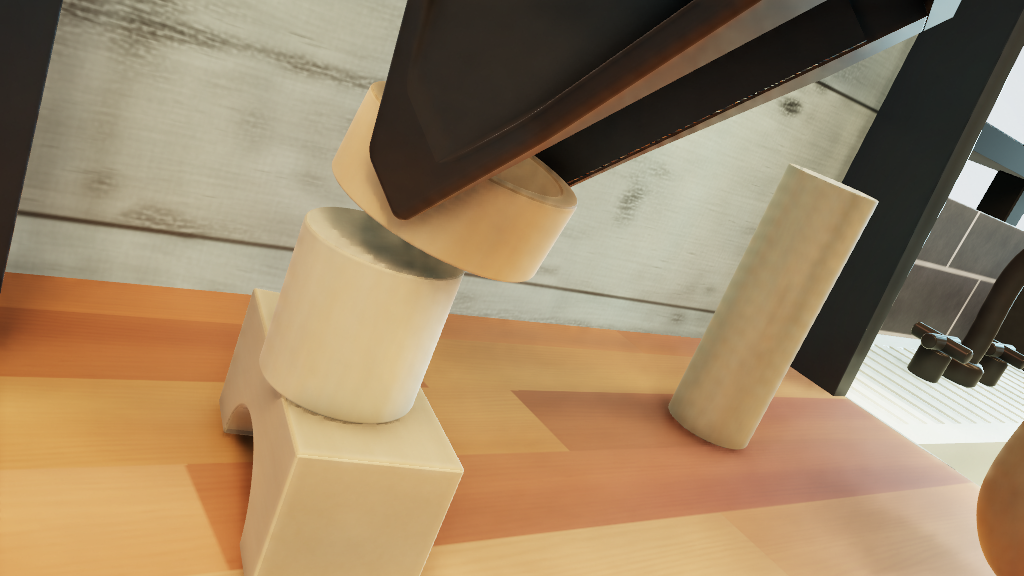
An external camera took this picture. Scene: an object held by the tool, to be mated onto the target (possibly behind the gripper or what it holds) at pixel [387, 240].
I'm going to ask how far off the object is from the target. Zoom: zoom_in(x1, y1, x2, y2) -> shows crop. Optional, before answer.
zoom_in(150, 0, 610, 460)
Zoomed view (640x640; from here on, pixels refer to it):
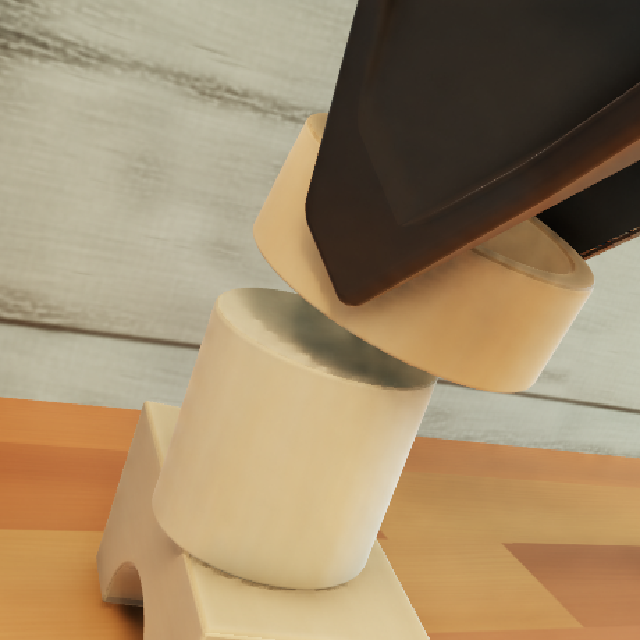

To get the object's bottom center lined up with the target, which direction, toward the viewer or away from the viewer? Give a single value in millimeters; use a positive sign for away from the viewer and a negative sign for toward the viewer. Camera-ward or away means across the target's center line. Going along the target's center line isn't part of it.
-4

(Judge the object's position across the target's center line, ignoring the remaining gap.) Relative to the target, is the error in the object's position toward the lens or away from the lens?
Away from the lens

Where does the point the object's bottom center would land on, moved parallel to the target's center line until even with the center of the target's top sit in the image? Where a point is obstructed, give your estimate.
x=382, y=343

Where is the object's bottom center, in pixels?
x=398, y=301

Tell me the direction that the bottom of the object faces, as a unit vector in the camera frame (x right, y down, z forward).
[-0.50, 0.81, 0.32]

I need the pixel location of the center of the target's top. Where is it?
x=330, y=334

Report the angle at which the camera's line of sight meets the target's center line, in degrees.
73

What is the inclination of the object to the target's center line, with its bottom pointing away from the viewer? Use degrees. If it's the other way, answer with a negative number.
3

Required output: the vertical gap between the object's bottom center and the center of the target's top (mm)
6

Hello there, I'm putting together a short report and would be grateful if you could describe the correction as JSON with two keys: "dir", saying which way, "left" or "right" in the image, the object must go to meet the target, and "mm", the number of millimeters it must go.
{"dir": "left", "mm": 7}

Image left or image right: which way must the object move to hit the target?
Image left

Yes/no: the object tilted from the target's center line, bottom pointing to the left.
yes

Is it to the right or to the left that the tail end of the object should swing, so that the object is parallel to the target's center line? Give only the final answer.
left
